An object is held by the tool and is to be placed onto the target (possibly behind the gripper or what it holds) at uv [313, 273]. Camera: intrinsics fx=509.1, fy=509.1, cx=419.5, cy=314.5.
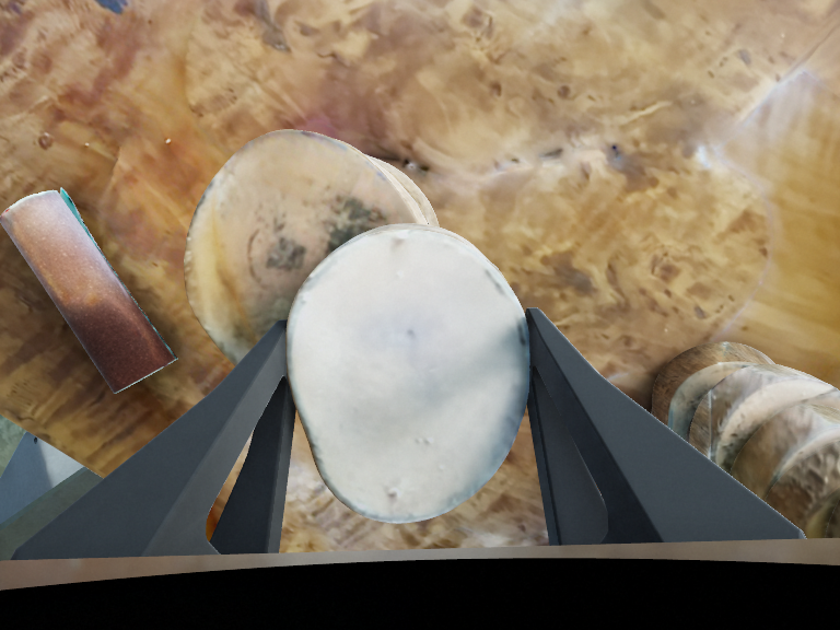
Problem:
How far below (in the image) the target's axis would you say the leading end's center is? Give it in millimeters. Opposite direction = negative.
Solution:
+23.5
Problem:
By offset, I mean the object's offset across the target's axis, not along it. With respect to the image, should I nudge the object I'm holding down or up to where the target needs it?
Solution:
up
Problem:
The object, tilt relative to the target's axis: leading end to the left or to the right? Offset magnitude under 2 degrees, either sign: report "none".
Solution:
none
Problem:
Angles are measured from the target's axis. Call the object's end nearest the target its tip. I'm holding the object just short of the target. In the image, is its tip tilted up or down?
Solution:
Down
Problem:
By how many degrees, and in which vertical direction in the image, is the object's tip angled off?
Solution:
3° down
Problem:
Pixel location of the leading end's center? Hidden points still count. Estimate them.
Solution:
(403, 356)
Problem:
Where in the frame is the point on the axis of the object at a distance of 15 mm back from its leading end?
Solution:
(400, 368)
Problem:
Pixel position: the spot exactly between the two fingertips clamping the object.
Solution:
(407, 329)
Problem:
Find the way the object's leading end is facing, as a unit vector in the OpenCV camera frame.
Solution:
[0.01, -0.12, 0.99]
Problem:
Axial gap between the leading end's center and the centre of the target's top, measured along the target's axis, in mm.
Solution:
Can't tell exactly from nearly end-on: roughly 0 to 16 mm. A look from the side would help.
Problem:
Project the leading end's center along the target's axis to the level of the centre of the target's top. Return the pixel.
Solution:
(404, 353)
